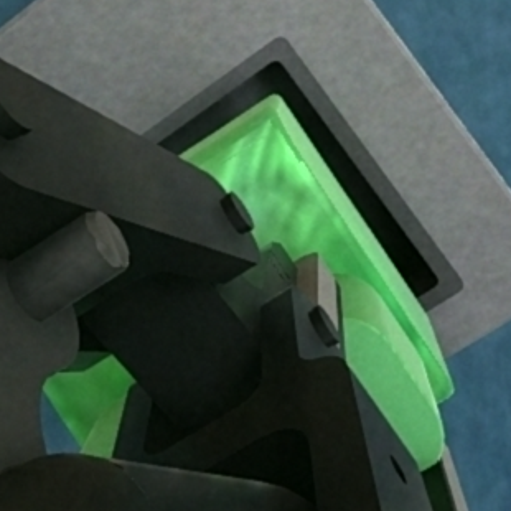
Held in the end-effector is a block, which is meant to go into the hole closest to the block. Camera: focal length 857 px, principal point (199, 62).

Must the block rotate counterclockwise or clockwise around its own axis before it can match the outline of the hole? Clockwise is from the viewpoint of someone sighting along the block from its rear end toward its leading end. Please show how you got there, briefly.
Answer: Across its leading end, its midline runs from (156, 170) to (306, 394)
Matched to the hole, that would run from (152, 172) to (310, 392)
So it's rolled about 2° clockwise
So: Counterclockwise
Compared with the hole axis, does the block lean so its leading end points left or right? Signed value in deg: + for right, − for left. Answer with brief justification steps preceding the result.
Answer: Leading end at (231, 281)
10 mm back along its center line: (227, 296)
If it were straight, that would be at (225, 299)
The difference has a component of 0.9 px right
At about 4.77 px/mm, that's 0.9 / 4.77 = 0.2 mm
Its rear end leans asin(0.2 / 10) = 1° that way, so its leading end points left
So: -1
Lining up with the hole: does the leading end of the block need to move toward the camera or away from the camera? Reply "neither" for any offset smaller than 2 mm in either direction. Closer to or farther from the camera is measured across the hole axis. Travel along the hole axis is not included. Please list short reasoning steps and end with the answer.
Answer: Leading end at (231, 281), hole at (239, 249)
Gap along the axis ≈ 9.5 mm
Pushed straight in, it lands at (236, 266)
Its miss has a component of 16.8 px away from the camera
Scale that way ≈ 4.07 px/mm
Offset = 16.8 / 4.07 = 4.1 mm
So: Toward
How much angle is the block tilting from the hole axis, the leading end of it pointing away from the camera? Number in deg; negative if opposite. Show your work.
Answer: Leading end at (231, 281)
10 mm back along its center line: (227, 296)
If it were straight, that would be at (225, 299)
The difference has a component of 3.4 px toward the camera
At about 4.45 px/mm, that's 3.4 / 4.45 = 0.8 mm
Its rear end leans asin(0.8 / 10) = 5° that way, so its leading end points away from the camera
So: 5
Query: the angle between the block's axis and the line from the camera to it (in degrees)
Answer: 18 deg
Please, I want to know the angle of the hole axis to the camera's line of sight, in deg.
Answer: 21 deg
